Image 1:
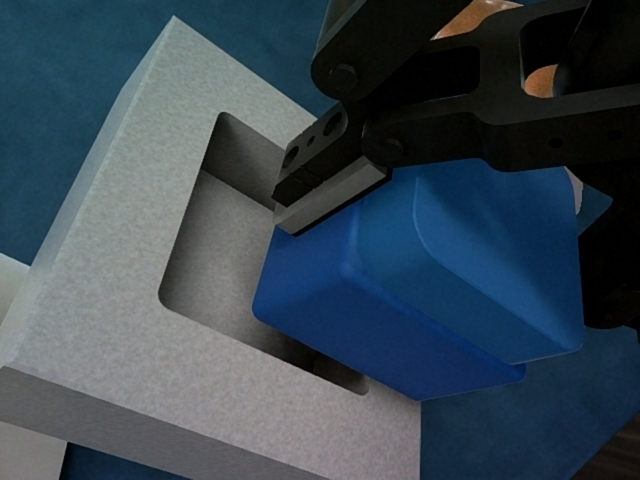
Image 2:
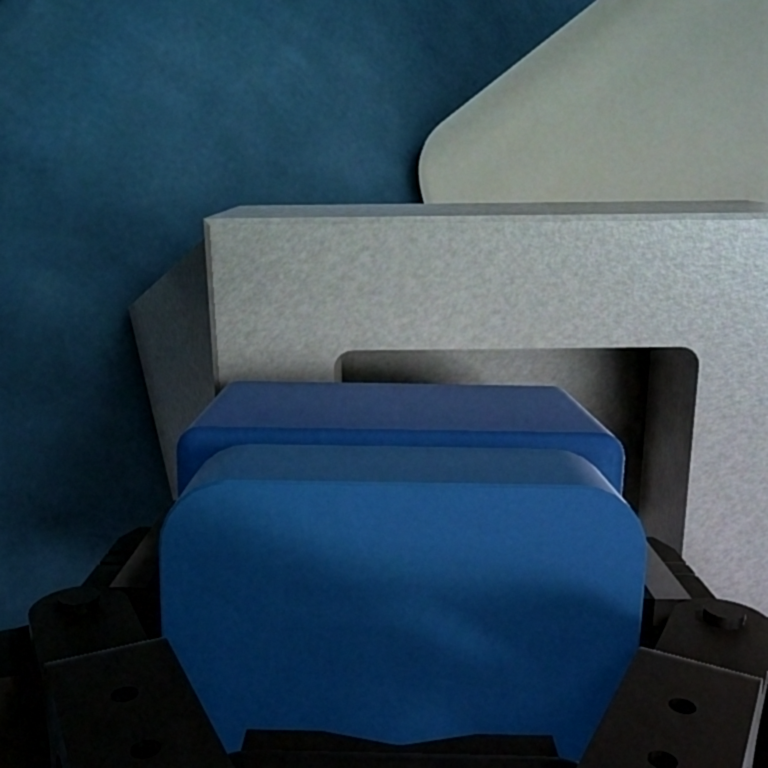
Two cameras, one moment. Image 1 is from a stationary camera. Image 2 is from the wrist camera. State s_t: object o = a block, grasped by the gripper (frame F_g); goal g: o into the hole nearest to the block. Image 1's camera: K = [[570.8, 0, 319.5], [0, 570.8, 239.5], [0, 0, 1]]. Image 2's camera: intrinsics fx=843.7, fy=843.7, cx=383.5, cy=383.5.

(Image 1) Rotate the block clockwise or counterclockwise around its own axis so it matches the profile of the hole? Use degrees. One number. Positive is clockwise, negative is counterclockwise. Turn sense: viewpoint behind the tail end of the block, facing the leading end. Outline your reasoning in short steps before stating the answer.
Across its leading end, its midline runs from x=277, y=215 to x=430, y=311
Matched to the hole, that would run from x=276, y=218 to x=431, y=308
So it's rolled about 2° clockwise
=> -2

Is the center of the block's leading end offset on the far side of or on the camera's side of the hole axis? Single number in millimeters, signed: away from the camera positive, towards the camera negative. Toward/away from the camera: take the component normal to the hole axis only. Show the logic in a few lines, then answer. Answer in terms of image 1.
Image 1: leading end at x=360, y=267, hole at x=292, y=249
Image 2: leading end at x=392, y=548, hole at x=511, y=518
Let g be the gap along the axis, d the offset away from image 1's camera, and s the offset downward in image 1
s ≈ 14.9 mm
In image 1 it looks 14.8 mm out along the axis: 0.71 g + 0.7 d - 0.04 s = 14.8
In image 2 it looks -23.5 mm across the axis (right is positive): -0.87 d - 0.5 s = -23.5
Solving: g = 3.5 mm, d = 18.4 mm
=> 18.4

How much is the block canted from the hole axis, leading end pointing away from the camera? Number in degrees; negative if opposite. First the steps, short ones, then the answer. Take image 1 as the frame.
If it were straight, the block would be seen about 50° from end-on
It's seen about 47° from end-on
Its tail end leans 50 - 47 = 3° towards the camera, so its leading end points away from the camera
=> 3
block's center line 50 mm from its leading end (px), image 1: x=494, y=205
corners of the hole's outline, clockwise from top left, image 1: x=220, y=107, x=382, y=214, x=368, y=399, x=154, y=302
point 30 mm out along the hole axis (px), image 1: x=362, y=204
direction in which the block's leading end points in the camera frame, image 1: [-0.62, 0.34, 0.71]
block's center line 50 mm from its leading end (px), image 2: x=399, y=690
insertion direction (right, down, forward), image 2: [0.00, -0.26, 0.97]
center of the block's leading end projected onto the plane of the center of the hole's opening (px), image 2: x=392, y=540
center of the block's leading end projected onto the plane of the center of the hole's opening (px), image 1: x=352, y=271
